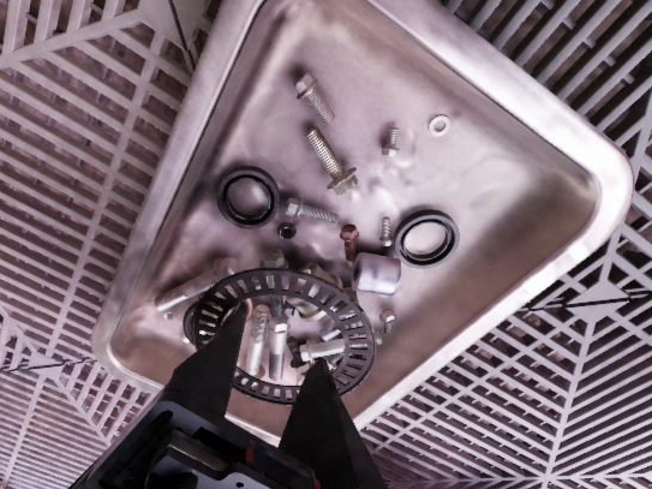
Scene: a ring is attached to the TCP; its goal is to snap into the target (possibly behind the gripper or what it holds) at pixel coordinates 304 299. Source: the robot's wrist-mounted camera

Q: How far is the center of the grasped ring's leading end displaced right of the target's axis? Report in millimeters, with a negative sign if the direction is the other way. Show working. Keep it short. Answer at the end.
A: Leading end at (280, 343), target at (304, 299)
Gap along the axis ≈ 23.2 mm
Pushed straight in, it lands at (283, 314)
Its miss has a component of 19.8 px left
Scale that way ≈ 1.81 px/mm
Offset = 19.8 / 1.81 = 10.9 mm
=> -10.9
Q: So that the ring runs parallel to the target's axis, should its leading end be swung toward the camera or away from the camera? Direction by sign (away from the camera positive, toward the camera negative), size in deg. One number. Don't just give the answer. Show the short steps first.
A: Leading end at (280, 343)
10 mm back along its center line: (277, 357)
If it were straight, that would be at (279, 357)
The difference has a component of 0.2 px away from the camera
At about 1.42 px/mm, that's 0.2 / 1.42 = 0.1 mm
Its tail end leans asin(0.1 / 10) = 1° that way, so its leading end points toward the camera
=> 1
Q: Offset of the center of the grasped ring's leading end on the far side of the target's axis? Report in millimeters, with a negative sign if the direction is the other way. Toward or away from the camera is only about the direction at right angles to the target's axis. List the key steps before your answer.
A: Leading end at (280, 343), target at (304, 299)
Gap along the axis ≈ 23.2 mm
Pushed straight in, it lands at (283, 314)
Its miss has a component of 17.1 px away from the camera
Scale that way ≈ 1.41 px/mm
Offset = 17.1 / 1.41 = 12.1 mm
=> 12.1
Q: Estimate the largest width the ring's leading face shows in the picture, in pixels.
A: 185 px
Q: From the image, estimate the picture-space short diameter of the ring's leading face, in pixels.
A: 132 px
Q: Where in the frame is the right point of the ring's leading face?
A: (374, 356)
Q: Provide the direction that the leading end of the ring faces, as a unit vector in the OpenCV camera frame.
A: [0.18, -0.59, 0.79]
